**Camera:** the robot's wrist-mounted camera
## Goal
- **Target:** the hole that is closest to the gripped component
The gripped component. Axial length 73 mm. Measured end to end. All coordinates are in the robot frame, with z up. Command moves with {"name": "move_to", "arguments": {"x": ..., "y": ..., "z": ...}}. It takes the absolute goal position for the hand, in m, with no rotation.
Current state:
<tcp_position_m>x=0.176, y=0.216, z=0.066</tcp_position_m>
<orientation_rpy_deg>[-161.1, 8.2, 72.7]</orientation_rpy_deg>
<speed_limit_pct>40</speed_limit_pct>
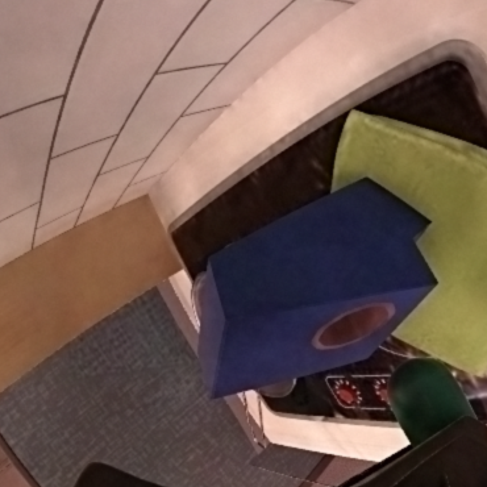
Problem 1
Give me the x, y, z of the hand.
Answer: x=0.176, y=0.216, z=0.066
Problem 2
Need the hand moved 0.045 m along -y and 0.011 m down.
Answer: {"name": "move_to", "arguments": {"x": 0.176, "y": 0.171, "z": 0.055}}
